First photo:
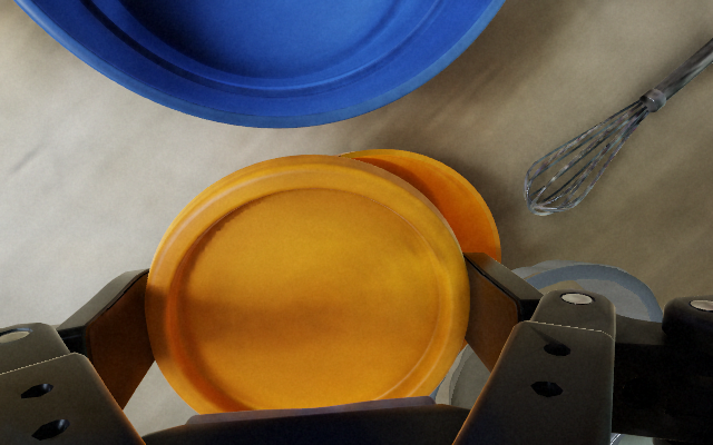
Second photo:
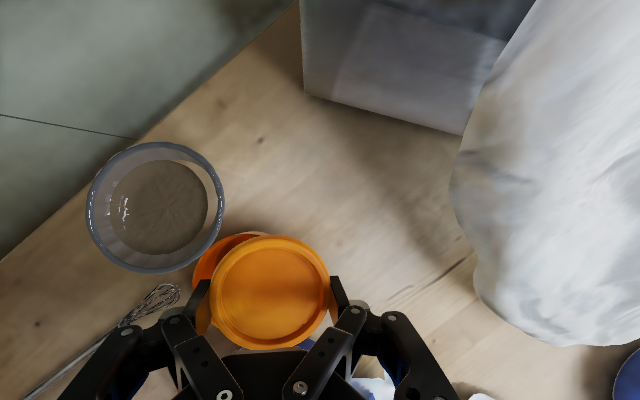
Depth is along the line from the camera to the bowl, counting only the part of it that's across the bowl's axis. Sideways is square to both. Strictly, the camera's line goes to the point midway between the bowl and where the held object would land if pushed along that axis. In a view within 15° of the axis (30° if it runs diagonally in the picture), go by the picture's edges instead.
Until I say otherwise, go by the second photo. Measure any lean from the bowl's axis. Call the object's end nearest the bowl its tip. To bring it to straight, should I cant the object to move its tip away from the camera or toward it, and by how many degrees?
Tip toward the camera, 3°
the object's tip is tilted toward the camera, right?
no
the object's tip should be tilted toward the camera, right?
yes
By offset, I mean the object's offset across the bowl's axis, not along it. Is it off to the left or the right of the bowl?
right
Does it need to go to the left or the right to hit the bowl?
left
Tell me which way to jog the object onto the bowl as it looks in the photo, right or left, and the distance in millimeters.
Left, 17.0 millimeters
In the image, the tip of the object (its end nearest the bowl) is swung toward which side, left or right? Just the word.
left
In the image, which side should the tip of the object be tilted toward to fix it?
Right
